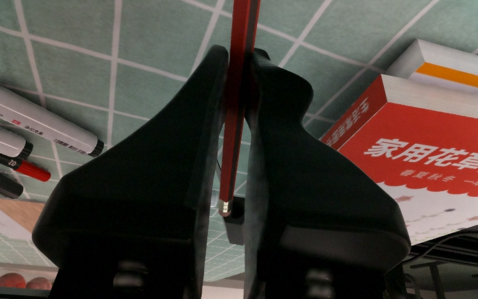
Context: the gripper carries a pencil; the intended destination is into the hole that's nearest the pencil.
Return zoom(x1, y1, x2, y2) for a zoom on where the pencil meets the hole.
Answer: zoom(150, 170, 250, 270)
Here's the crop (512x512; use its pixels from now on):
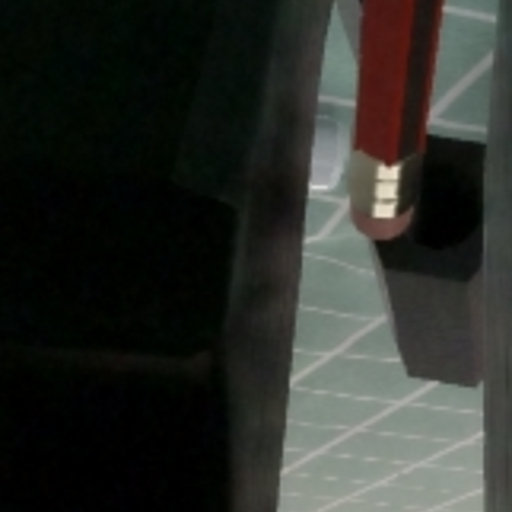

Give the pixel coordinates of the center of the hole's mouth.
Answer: (438, 205)

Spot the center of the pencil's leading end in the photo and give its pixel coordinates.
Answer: (380, 215)

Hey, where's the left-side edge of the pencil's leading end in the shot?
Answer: (348, 218)

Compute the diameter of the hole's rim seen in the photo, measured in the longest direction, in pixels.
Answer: 90

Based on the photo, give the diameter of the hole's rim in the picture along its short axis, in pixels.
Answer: 85

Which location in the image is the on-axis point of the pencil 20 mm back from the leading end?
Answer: (390, 118)

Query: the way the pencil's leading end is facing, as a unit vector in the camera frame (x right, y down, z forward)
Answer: [-0.09, 0.63, 0.77]

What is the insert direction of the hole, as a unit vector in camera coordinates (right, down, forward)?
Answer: [0.03, 0.49, 0.87]

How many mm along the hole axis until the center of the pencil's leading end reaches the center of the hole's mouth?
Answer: 6 mm

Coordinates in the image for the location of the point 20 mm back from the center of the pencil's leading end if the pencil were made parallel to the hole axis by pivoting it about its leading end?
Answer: (365, 148)

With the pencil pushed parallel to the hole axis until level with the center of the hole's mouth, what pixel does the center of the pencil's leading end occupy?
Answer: (383, 231)

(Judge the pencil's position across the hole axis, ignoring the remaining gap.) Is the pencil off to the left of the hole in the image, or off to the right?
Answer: It's off to the left.

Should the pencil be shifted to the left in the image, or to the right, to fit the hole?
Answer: It should be shifted to the right.

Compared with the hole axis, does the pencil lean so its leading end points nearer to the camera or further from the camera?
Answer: Nearer

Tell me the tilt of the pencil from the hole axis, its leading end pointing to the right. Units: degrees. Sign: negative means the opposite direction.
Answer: -8

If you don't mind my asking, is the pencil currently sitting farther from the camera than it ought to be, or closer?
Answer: closer

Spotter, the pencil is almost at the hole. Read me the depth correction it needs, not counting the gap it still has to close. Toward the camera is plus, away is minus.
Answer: -2 mm

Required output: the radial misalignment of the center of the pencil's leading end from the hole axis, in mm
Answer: 7
